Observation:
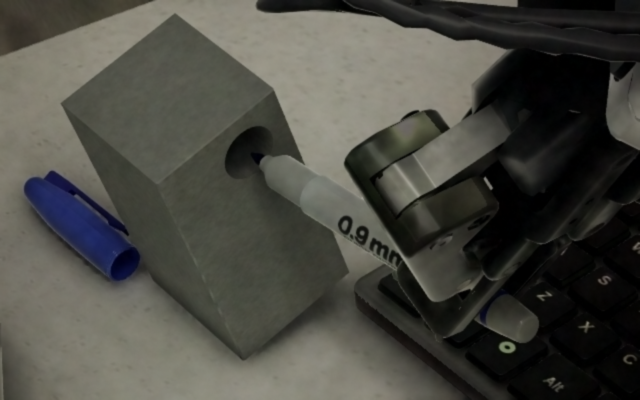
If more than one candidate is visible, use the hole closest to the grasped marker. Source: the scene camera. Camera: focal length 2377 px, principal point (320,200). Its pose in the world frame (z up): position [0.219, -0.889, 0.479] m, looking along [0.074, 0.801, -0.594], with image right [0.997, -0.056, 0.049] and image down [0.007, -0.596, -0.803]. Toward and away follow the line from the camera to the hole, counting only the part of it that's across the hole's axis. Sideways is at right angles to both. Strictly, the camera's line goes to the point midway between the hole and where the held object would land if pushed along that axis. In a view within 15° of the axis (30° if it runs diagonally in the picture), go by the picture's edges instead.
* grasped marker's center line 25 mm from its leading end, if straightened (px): (305,197)
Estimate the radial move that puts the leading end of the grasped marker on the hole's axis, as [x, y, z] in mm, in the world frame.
[0.0, 0.0, -0.3]
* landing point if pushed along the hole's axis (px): (249,151)
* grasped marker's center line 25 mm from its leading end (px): (305,188)
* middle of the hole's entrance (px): (249,152)
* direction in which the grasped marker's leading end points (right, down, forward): [-0.62, -0.39, 0.68]
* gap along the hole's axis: 1 mm
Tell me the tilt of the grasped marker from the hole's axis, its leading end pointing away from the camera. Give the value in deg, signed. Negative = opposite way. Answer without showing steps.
5
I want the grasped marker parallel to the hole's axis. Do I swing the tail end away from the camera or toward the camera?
away
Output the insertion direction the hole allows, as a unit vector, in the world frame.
[-0.57, 0.82, 0.00]
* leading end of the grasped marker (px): (251,153)
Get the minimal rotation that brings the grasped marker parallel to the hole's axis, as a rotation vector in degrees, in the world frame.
[6, 4, 0]
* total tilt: 7°
